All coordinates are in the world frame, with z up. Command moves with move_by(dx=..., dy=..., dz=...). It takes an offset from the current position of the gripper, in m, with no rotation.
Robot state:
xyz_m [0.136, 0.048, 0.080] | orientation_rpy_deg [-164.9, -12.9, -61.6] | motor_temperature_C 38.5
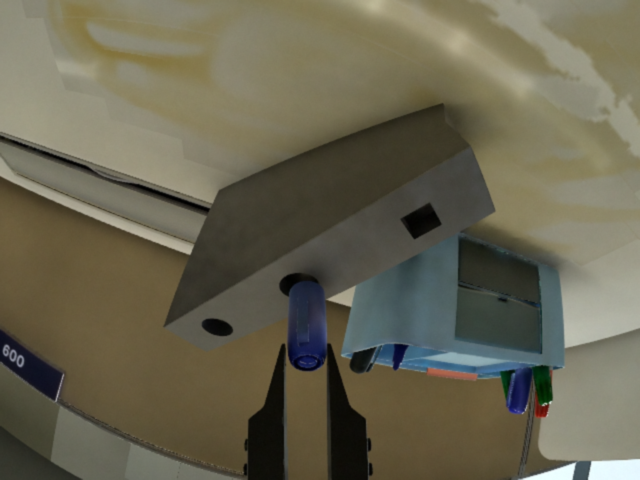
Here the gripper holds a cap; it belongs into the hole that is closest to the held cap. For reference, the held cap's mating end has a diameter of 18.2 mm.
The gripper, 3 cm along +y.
move_by(dx=0.000, dy=0.030, dz=0.000)

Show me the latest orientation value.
[-164.9, -12.9, -61.6]
